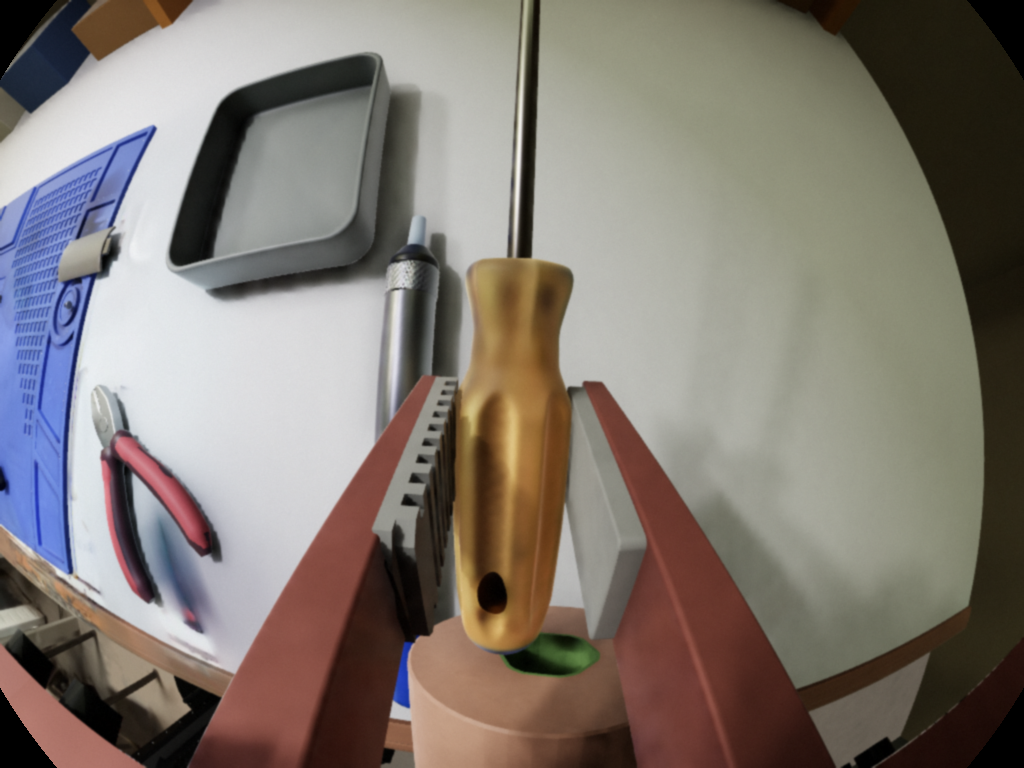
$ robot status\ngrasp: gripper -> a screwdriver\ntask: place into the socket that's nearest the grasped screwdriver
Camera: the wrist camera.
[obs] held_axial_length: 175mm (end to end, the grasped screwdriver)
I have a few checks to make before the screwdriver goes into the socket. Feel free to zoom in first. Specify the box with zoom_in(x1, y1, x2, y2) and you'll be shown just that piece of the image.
zoom_in(260, 258, 770, 768)
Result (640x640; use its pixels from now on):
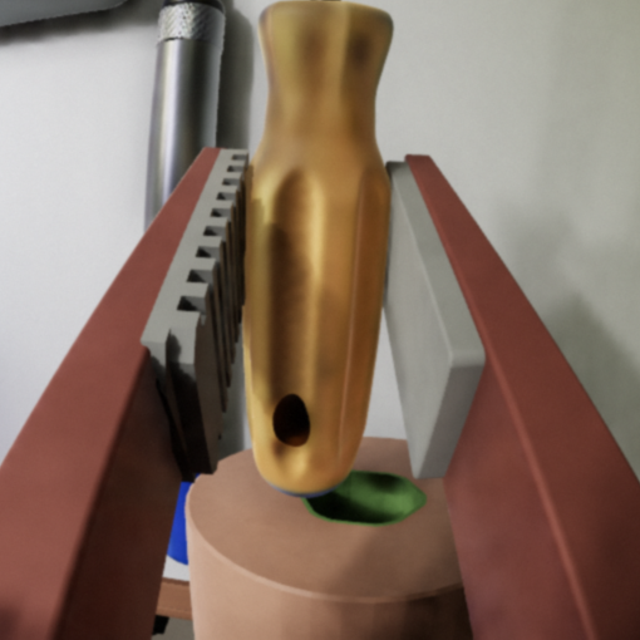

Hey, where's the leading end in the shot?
[303, 477]

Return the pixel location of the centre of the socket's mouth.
[362, 495]

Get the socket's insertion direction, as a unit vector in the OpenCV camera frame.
[-0.03, 0.99, -0.16]

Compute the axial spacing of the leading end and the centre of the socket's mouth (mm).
5.3

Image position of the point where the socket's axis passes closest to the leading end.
[363, 471]

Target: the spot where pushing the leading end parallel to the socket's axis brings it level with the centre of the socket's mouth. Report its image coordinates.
[302, 502]

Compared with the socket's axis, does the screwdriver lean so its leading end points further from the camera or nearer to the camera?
further

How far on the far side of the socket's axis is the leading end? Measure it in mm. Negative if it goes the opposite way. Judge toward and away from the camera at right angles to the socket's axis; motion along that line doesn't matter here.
-3.7

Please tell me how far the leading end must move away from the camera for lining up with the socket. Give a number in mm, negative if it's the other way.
+3.7

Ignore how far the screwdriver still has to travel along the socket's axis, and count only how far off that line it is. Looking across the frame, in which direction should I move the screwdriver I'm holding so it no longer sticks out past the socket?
To the right.
